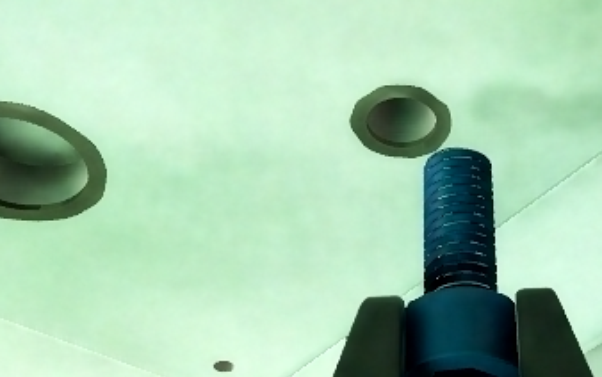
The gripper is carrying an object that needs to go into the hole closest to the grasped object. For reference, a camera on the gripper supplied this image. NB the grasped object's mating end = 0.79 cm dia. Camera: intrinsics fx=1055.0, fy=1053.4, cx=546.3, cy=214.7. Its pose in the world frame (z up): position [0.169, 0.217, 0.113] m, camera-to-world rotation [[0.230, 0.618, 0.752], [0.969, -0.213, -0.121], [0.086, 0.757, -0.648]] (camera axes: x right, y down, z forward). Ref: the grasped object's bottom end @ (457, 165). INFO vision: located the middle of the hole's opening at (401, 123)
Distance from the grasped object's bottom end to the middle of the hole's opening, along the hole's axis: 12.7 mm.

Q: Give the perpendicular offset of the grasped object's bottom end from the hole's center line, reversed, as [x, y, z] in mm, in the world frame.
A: [3.1, -8.0, 0.0]

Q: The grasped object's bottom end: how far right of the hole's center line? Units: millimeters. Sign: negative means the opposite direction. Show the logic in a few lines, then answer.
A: Leading end at (457, 165), hole at (401, 123)
Gap along the axis ≈ 12.7 mm
Pushed straight in, it lands at (454, 91)
Its miss has a component of 53.7 px right
Scale that way ≈ 8.05 px/mm
Offset = 53.7 / 8.05 = 6.7 mm
So: +6.7

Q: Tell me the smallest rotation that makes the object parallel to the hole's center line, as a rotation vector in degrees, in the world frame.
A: [-2, -5, 0]

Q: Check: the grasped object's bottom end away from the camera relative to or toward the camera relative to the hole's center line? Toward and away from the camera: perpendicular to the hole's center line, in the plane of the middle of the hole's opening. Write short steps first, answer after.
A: Leading end at (457, 165), hole at (401, 123)
Gap along the axis ≈ 12.7 mm
Pushed straight in, it lands at (454, 91)
Its miss has a component of 31.5 px toward the camera
Scale that way ≈ 5.83 px/mm
Offset = 31.5 / 5.83 = 5.4 mm
So: toward

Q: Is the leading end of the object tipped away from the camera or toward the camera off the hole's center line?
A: toward

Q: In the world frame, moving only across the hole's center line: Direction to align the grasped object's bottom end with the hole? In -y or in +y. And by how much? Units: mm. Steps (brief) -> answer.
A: Move right ≈ -6.7 mm, along [0.30, 0.95, 0.00]
Move away from the camera ≈ 5.4 mm, along [0.95, -0.30, 0.00]
y: -6.7 × 0.95 + 5.4 × -0.3 = -8.0 mm
So: -y, 8.0 mm

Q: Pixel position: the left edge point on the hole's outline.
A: (365, 123)

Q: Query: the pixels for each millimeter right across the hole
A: 8.0

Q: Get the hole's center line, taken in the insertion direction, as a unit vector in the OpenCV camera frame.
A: [-0.09, -0.76, 0.65]

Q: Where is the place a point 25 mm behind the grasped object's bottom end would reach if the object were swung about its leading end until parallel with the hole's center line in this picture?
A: (465, 346)
